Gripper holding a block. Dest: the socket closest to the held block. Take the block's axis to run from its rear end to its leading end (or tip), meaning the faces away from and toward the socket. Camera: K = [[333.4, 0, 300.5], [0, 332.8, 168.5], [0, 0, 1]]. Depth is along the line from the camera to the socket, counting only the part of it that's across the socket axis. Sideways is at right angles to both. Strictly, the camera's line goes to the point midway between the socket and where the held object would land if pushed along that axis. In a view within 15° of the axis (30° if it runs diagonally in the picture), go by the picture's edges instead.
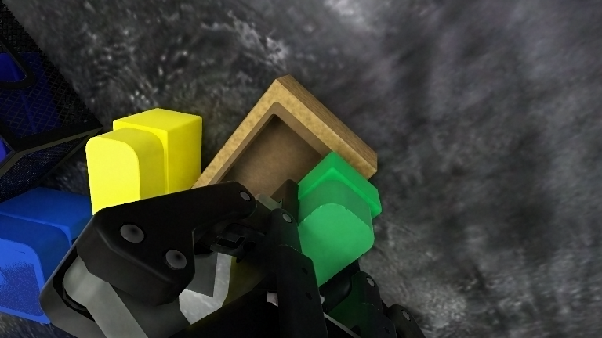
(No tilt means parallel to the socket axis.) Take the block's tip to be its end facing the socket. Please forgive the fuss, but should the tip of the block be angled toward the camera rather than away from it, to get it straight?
No
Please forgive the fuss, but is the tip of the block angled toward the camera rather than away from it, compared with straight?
Yes
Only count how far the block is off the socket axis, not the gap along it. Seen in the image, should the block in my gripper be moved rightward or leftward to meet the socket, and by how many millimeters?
Leftward, 31.9 mm
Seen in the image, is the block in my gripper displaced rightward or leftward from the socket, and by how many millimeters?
Rightward, 31.9 mm
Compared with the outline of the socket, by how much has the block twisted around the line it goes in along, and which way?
Clockwise, 2°.
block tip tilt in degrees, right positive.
-8
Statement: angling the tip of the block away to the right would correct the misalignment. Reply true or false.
true
